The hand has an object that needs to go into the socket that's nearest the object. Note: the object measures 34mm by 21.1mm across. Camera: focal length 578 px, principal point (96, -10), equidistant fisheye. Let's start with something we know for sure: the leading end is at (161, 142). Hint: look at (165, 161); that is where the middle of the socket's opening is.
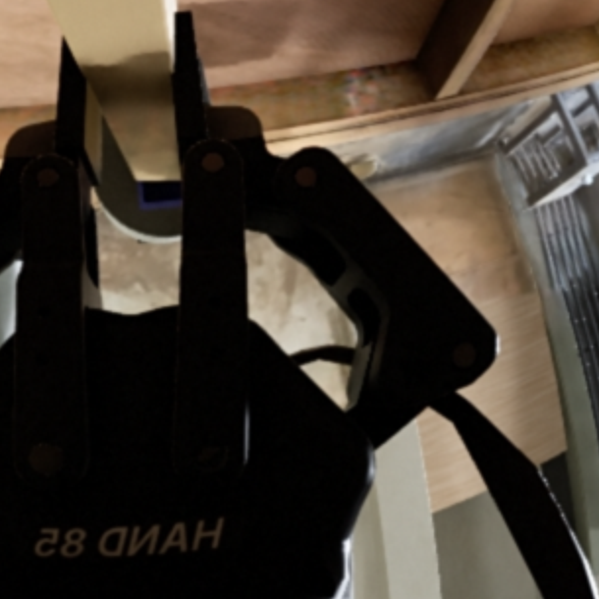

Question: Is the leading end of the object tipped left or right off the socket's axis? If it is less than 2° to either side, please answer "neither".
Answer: right
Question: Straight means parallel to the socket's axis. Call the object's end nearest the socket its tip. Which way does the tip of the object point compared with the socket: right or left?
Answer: Right
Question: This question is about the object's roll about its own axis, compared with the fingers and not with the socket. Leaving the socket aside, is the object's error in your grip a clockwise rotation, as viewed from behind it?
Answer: Yes
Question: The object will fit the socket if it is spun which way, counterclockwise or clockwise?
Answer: counterclockwise
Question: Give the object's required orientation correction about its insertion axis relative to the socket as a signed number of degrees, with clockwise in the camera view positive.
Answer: -5°
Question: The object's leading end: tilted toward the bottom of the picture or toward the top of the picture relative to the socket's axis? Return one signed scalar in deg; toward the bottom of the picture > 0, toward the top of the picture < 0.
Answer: 3
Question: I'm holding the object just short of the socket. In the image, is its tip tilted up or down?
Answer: Down
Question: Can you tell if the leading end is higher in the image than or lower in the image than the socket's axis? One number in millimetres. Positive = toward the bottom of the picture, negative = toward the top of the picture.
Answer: -5.8
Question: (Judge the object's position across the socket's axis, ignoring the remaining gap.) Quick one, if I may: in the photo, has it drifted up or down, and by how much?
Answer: Up, 5.8 mm
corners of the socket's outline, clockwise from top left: (137, 126), (186, 122), (194, 197), (143, 202)
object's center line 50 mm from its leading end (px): (152, 104)
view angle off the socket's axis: 11°
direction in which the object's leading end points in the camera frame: [0.17, 0.51, 0.85]
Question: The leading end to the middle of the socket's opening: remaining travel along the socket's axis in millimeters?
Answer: Unclear when looking along the axis: roughly 0 to 27 mm. A look from the side would help.
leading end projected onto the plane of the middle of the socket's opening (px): (159, 149)
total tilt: 7°
